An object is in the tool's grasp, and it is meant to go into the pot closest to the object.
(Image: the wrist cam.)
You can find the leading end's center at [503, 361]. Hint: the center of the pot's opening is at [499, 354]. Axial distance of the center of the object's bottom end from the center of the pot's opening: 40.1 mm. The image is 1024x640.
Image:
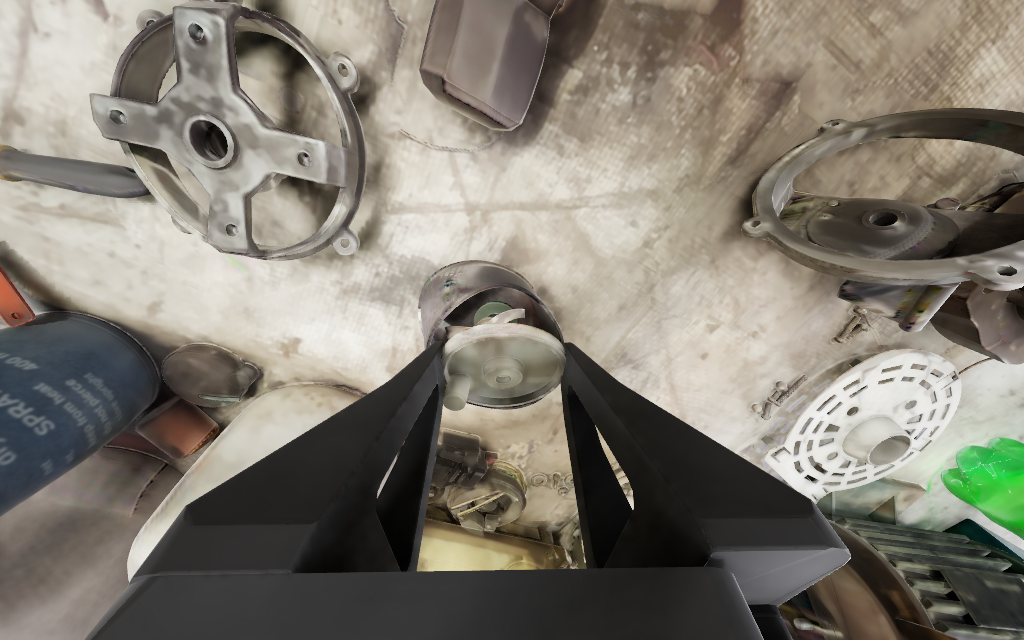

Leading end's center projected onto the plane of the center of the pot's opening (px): [499, 311]

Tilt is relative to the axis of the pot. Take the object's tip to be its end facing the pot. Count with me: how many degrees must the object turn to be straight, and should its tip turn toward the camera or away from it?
18 degrees, away from the camera.

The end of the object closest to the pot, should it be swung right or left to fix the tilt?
It should be swung left.

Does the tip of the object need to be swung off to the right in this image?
No.
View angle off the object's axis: 53 degrees

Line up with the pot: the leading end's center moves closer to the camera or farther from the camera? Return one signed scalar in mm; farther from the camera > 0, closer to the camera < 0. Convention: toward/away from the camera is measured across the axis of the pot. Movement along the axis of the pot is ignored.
23.8

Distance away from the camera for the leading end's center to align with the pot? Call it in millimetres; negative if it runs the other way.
23.8
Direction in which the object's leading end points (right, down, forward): [-0.04, -0.72, 0.69]
